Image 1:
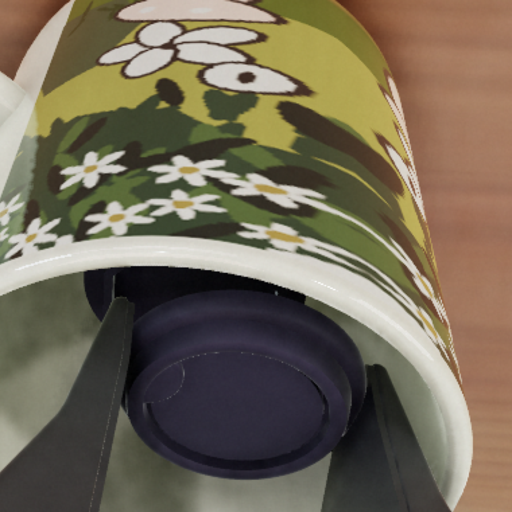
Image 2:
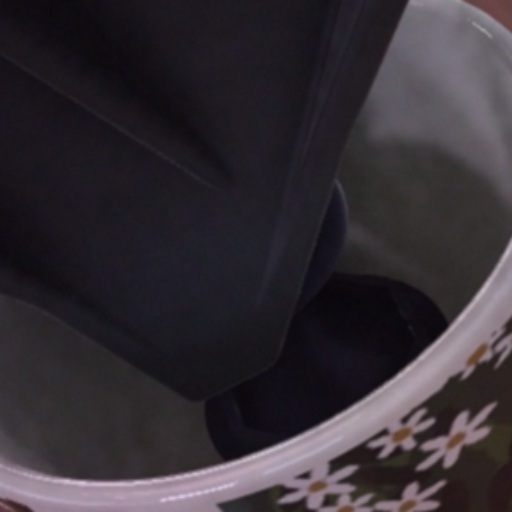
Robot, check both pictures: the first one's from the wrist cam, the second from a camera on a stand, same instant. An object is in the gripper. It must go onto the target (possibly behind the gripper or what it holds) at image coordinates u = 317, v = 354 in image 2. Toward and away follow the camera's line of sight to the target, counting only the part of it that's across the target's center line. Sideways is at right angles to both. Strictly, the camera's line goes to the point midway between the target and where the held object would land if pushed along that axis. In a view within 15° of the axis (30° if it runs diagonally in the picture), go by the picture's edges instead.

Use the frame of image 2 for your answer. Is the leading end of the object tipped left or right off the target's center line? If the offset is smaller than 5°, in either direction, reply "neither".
neither
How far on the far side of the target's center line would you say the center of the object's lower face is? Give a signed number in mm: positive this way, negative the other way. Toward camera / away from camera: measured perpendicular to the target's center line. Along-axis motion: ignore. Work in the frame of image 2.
8
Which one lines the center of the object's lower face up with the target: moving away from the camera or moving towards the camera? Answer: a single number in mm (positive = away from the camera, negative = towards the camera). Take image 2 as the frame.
-8
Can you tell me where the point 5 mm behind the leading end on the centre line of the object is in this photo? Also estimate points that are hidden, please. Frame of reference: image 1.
[236, 403]
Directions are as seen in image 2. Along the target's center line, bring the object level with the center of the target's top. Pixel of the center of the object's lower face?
[265, 337]
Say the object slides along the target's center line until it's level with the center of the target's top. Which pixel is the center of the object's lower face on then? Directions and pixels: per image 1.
[242, 289]
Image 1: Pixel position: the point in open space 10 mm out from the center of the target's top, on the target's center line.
[188, 355]
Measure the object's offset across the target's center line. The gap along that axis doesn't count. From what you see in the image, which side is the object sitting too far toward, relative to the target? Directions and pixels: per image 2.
The left
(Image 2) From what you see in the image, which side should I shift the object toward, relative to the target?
The right
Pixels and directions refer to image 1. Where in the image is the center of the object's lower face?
[238, 376]
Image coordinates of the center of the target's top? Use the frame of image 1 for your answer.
[192, 309]
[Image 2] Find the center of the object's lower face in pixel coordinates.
[212, 249]
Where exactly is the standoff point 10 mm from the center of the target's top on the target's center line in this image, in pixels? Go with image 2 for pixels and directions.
[291, 307]
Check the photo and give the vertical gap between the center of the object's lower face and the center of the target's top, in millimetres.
18 mm
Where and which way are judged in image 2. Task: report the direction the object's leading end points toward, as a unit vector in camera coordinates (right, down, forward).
[0.24, 0.64, 0.73]
